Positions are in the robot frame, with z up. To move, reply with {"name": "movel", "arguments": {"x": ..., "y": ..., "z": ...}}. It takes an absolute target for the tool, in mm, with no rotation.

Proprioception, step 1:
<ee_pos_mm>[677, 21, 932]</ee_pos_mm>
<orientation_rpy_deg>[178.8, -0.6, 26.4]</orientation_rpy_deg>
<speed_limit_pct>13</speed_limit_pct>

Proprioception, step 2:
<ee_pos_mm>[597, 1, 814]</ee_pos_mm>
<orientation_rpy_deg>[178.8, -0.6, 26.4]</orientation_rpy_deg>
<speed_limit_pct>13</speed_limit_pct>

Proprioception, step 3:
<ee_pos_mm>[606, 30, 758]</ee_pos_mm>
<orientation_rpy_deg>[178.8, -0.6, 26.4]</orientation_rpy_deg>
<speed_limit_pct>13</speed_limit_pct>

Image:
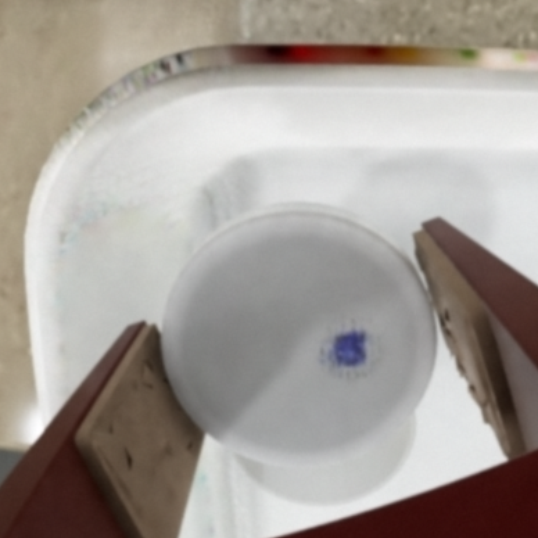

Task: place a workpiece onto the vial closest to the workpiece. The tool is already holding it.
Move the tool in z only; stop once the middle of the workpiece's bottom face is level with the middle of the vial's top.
{"name": "movel", "arguments": {"x": 606, "y": 30, "z": 740}}
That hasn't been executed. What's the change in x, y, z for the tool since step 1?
[-71, 9, -174]
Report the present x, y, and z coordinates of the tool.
[606, 30, 758]
